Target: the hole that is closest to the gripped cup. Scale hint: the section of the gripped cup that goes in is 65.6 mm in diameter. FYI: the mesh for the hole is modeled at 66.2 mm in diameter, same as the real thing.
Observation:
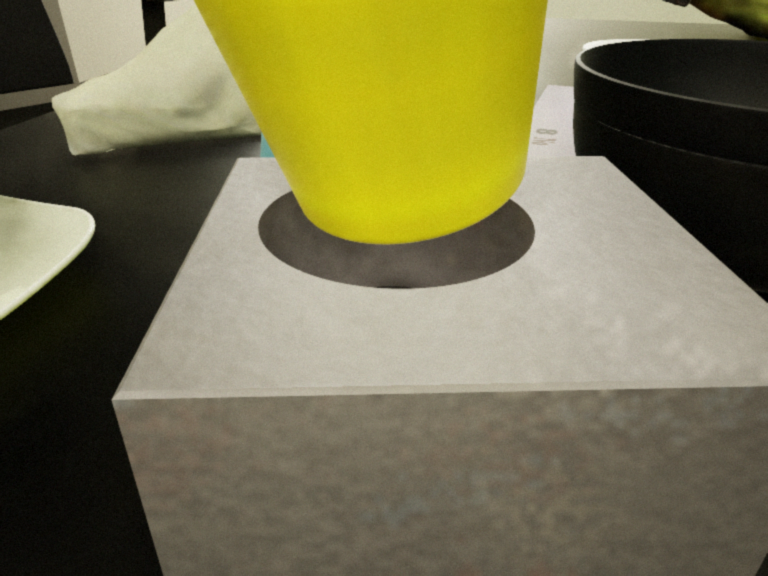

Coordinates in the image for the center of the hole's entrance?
(396, 218)
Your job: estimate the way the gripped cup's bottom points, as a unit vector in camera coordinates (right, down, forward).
[0.18, 0.75, 0.64]
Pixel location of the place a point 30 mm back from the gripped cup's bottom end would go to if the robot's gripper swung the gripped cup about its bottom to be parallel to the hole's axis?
(415, 48)
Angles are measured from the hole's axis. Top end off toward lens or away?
toward
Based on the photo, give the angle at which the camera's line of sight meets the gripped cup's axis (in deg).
60°
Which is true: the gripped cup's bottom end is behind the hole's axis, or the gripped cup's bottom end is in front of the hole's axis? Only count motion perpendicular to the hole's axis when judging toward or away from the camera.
behind
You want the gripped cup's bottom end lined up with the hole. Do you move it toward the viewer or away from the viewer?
toward
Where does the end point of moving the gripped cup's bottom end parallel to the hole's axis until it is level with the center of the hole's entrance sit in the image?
(409, 210)
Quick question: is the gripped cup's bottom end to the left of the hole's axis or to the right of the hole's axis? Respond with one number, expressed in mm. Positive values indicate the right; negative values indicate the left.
3
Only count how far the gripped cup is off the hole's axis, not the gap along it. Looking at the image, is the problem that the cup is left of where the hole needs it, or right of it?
It's right of it.
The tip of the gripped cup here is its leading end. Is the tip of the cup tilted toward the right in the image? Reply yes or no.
yes
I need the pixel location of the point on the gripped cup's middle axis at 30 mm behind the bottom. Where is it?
(389, 57)
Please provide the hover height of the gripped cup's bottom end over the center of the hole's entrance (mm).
8 mm
